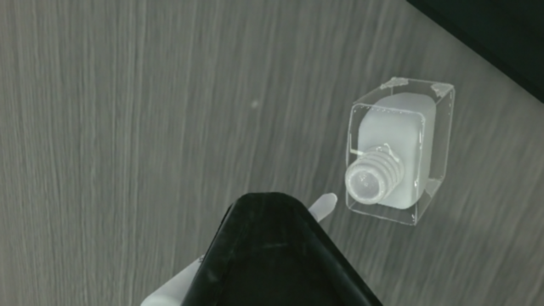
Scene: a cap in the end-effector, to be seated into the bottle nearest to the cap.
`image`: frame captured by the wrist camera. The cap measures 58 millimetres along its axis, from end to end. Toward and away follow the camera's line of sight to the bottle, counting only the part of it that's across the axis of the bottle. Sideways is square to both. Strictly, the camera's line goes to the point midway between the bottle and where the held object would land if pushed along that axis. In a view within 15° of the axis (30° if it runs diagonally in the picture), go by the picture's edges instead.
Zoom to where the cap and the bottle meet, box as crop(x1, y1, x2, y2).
crop(290, 150, 390, 250)
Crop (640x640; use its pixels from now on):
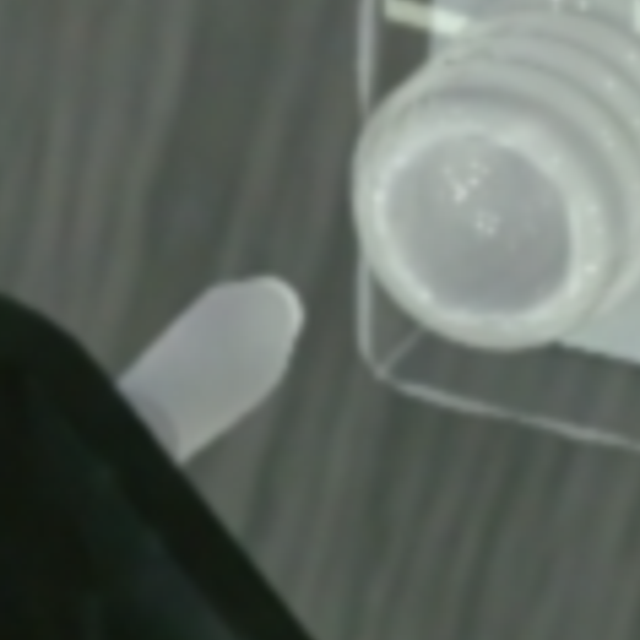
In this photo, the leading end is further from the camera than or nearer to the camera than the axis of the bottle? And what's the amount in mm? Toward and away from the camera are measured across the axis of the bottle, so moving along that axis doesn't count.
further, 4.0 mm
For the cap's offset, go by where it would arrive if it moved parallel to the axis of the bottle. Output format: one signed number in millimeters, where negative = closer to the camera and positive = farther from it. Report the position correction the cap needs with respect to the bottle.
-4.0
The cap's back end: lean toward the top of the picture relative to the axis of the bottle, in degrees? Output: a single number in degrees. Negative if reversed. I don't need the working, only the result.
1
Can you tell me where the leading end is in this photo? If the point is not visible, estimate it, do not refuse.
[277, 307]
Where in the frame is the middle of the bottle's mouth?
[474, 230]
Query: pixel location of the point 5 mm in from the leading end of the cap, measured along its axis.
[217, 361]
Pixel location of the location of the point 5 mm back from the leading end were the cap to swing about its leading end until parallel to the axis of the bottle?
[218, 363]
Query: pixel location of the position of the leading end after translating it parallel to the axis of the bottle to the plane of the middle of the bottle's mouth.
[353, 234]
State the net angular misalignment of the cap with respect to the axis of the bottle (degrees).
1°
